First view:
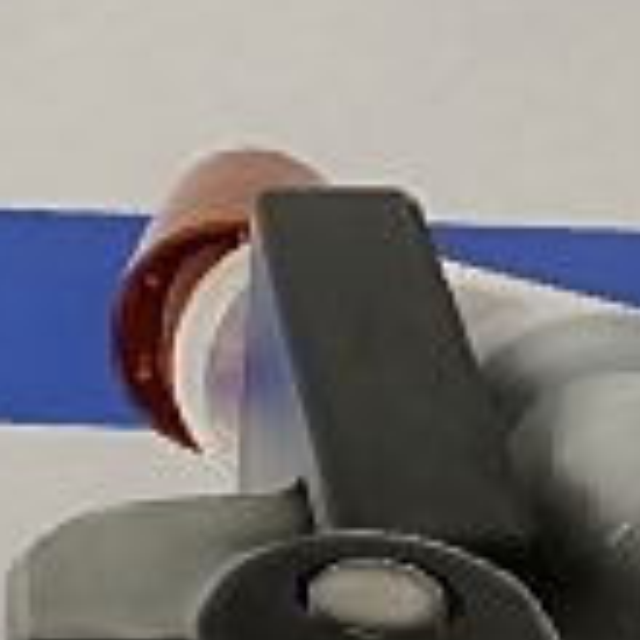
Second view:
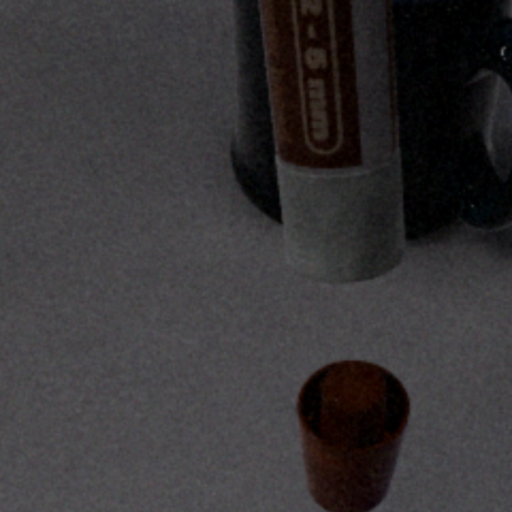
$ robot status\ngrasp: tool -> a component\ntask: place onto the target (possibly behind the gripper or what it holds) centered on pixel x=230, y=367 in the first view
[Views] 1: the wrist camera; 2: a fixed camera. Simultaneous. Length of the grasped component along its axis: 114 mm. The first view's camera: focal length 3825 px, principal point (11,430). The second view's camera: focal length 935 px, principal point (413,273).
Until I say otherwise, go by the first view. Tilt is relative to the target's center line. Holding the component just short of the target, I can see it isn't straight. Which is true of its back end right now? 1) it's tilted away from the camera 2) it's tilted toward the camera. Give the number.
2

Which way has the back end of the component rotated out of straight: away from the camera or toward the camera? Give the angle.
Toward the camera, 17.8°

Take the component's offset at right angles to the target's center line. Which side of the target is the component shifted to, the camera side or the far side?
The camera side, 8.4 mm.

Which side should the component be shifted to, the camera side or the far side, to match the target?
The far side, 8.4 mm.

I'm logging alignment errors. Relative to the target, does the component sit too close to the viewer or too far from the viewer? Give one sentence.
It sits too close to the viewer.

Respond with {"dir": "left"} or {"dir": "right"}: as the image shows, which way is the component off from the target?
{"dir": "right"}

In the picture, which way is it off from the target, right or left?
right

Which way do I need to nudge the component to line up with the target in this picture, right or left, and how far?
Left, 5.0 mm

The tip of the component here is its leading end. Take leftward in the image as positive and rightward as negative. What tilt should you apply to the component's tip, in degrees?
-8.1°
